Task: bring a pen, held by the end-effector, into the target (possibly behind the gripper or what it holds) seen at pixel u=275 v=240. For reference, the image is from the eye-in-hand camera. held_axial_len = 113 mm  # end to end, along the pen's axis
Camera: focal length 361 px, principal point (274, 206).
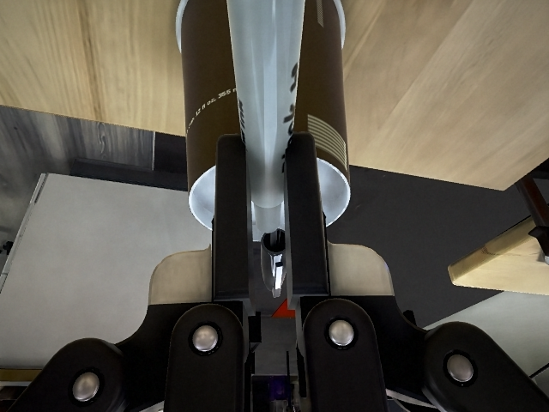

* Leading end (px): (267, 221)
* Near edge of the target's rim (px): (275, 252)
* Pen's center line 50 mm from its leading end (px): (267, 146)
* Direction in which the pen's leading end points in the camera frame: [-0.01, 0.39, 0.92]
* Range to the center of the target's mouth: 14.9 cm
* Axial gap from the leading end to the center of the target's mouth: 20 mm
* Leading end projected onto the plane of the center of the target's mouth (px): (267, 246)
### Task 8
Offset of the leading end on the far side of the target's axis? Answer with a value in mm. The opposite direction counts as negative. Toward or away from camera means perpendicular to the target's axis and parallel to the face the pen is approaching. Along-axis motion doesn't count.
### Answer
-3
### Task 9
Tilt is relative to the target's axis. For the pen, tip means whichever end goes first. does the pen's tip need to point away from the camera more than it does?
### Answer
no
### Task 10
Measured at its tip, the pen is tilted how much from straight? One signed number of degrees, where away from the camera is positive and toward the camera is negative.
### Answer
+11°
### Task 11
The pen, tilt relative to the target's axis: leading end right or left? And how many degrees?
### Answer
0°
